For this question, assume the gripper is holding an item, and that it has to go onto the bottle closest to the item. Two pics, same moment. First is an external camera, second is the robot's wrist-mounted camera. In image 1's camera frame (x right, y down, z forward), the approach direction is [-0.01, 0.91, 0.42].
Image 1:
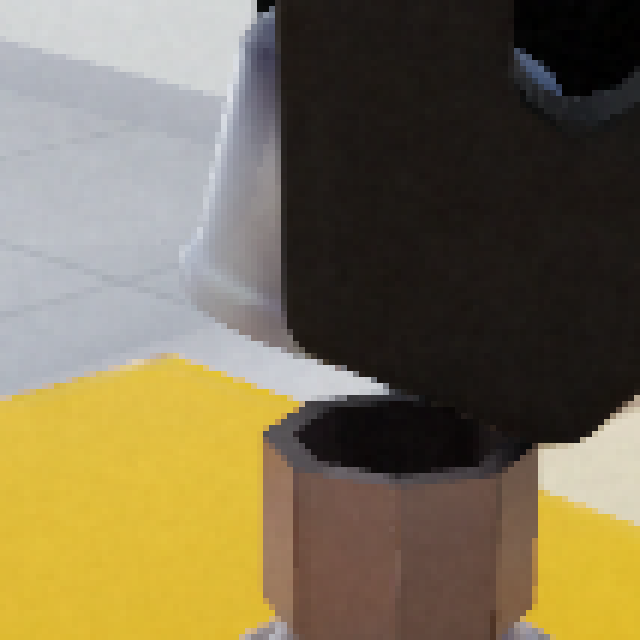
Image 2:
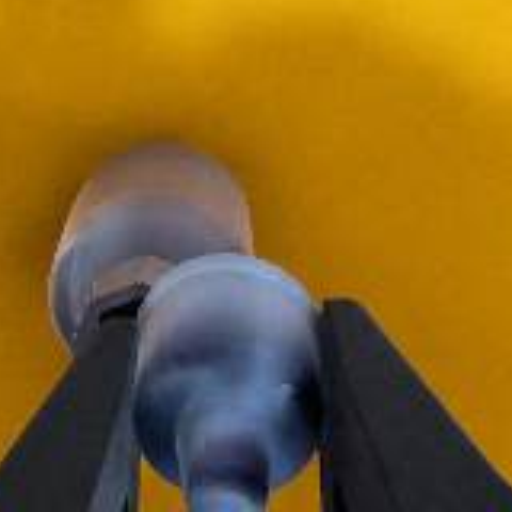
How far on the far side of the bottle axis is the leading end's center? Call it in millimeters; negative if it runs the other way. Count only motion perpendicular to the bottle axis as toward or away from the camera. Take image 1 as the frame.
+8
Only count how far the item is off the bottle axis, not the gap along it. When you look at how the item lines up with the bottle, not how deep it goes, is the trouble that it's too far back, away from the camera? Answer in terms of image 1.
Yes
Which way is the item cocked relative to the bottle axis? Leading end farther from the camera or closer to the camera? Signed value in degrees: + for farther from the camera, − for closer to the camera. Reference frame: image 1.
0
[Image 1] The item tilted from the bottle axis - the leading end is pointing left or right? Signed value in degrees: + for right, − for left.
-12
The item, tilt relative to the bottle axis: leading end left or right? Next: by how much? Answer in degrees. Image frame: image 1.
Left, 12 deg
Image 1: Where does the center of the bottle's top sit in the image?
(399, 436)
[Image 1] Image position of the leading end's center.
(351, 314)
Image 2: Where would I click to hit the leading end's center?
(230, 335)
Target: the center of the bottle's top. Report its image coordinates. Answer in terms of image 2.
(139, 349)
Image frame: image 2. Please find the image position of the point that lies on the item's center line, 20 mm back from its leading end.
(227, 488)
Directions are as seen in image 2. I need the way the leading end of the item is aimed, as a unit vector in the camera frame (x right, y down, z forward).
[0.05, -0.35, 0.93]
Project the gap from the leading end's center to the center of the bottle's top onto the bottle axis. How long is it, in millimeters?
3 mm
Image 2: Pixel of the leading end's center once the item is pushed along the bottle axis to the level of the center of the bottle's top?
(230, 322)
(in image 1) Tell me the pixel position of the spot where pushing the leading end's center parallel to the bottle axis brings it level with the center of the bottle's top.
(350, 374)
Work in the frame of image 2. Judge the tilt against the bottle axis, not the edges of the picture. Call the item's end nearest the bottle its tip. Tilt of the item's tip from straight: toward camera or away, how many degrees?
Toward, 12°
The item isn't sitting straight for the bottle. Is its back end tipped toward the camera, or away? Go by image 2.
Away
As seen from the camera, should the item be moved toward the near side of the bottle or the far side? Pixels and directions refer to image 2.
far
